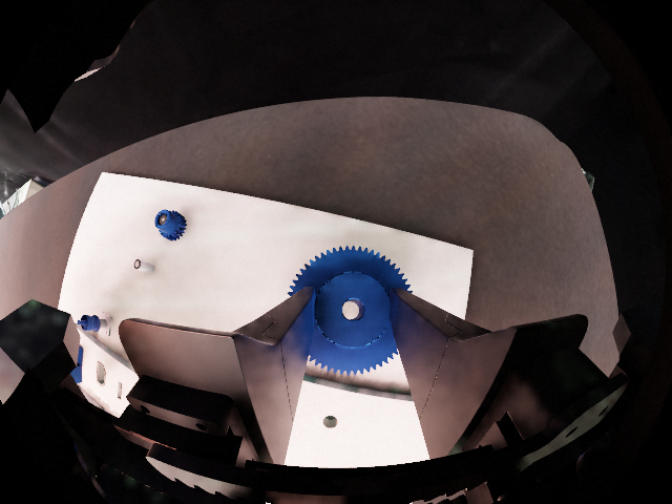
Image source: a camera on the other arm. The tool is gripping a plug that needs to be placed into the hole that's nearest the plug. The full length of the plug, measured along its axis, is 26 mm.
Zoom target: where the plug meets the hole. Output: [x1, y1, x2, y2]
[30, 320, 140, 430]
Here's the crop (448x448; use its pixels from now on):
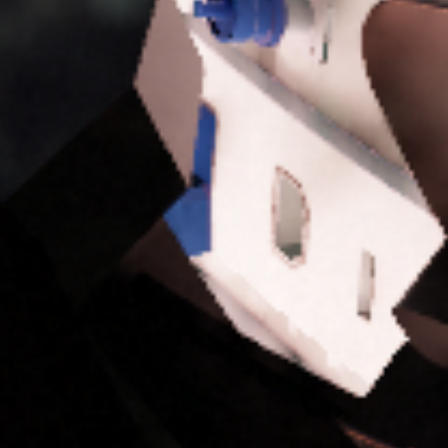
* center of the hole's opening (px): (289,221)
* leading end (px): (203,215)
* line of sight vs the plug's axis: 59.7°
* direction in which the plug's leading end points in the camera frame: [-0.01, 0.17, 0.99]
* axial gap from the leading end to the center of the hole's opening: 21.2 mm
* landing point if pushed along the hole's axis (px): (273,206)

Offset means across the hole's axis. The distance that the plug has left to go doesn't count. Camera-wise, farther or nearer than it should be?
Farther

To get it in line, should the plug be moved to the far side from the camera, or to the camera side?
To the camera side, 5.0 mm.

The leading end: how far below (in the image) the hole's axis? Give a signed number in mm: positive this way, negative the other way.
-3.9

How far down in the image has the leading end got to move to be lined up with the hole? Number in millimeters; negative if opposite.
+3.9
